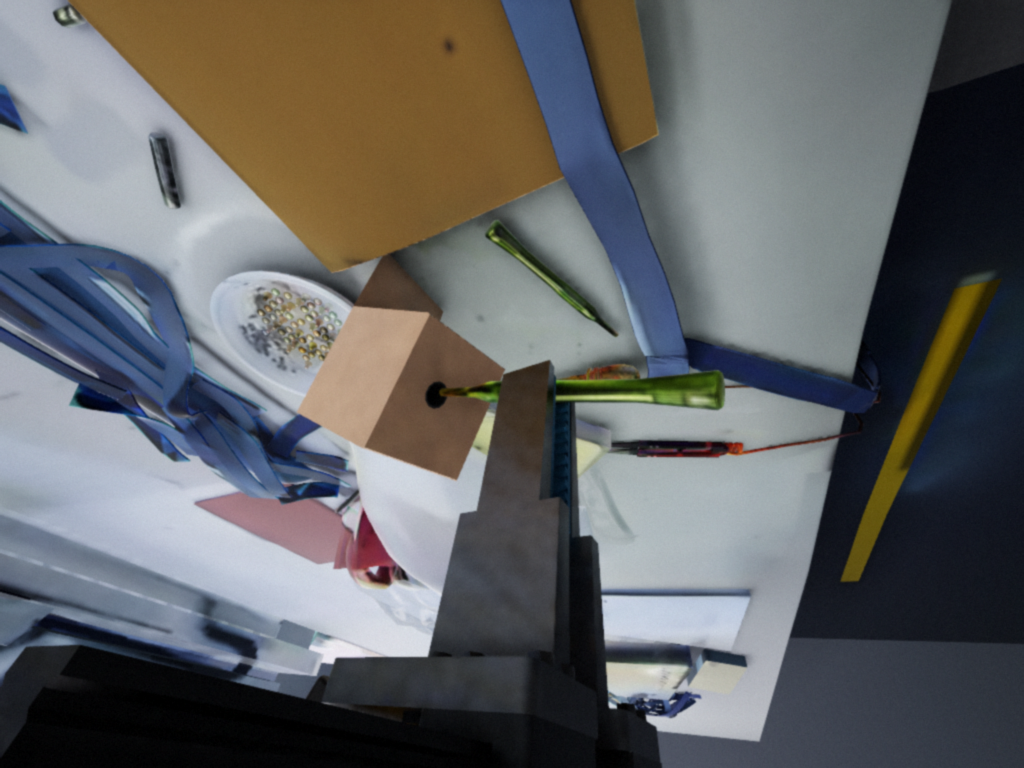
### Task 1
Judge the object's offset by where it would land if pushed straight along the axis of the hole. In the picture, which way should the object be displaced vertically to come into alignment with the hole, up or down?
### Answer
Down
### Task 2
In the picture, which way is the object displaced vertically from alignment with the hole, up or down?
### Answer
Up
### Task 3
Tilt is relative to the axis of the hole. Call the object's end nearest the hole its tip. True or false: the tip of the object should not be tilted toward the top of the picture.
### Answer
False
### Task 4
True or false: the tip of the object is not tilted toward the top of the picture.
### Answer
True
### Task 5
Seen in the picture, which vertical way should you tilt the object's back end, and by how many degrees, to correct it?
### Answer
Down, 12°
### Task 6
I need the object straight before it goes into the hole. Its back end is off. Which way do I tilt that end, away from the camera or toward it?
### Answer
Toward the camera.
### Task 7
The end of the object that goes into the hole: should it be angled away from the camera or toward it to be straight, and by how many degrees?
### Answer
Away from the camera, 4°
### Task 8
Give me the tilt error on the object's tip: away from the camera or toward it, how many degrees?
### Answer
Toward the camera, 4°
